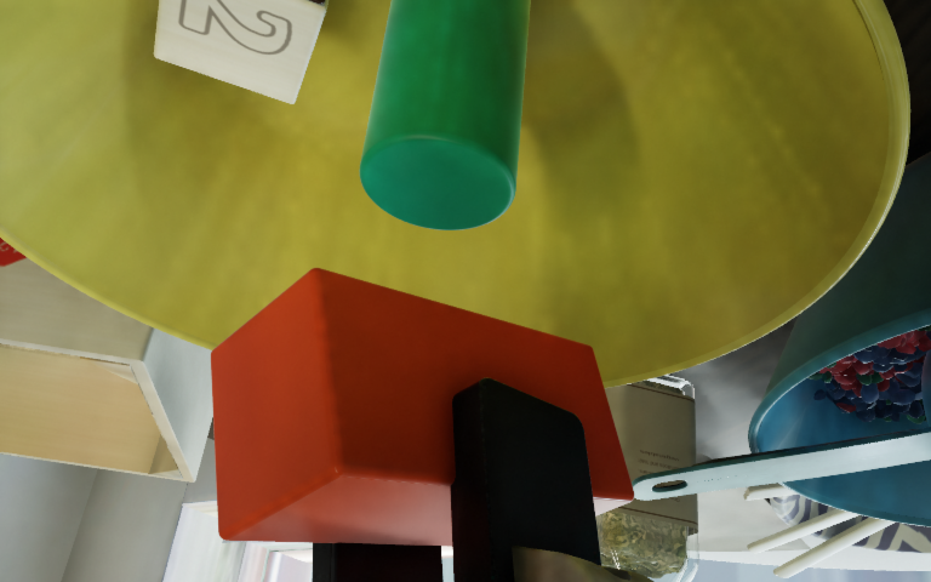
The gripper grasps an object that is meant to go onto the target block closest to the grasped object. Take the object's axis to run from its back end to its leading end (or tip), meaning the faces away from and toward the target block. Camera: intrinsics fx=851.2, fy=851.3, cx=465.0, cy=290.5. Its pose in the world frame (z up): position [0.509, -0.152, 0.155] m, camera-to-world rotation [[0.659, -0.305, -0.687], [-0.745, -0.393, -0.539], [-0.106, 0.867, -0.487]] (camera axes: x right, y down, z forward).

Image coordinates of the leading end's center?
(415, 344)
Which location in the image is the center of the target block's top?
(436, 188)
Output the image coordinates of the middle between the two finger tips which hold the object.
(443, 445)
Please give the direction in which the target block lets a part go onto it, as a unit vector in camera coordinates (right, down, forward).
[0.11, -0.87, 0.49]
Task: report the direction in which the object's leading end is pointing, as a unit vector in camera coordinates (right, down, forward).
[-0.17, -0.86, 0.48]
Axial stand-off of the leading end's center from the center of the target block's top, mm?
29.4 mm
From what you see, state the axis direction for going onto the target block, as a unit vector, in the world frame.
[0.00, 0.00, -1.00]
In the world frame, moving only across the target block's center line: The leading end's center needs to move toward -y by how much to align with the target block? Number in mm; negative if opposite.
-2.4
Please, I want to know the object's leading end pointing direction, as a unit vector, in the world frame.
[-0.18, 0.21, -0.96]
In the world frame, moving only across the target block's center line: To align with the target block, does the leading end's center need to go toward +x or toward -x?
+x
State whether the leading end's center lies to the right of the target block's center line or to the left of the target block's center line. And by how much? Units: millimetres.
Right, 0.4 mm
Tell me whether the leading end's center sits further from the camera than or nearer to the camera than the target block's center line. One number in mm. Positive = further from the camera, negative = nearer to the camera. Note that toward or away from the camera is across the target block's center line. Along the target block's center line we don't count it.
3.6
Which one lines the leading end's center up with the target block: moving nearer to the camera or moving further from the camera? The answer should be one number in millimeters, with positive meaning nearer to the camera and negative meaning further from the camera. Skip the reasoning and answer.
3.6
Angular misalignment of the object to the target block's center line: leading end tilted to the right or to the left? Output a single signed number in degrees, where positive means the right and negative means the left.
-16
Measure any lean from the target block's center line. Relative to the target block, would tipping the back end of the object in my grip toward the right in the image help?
No
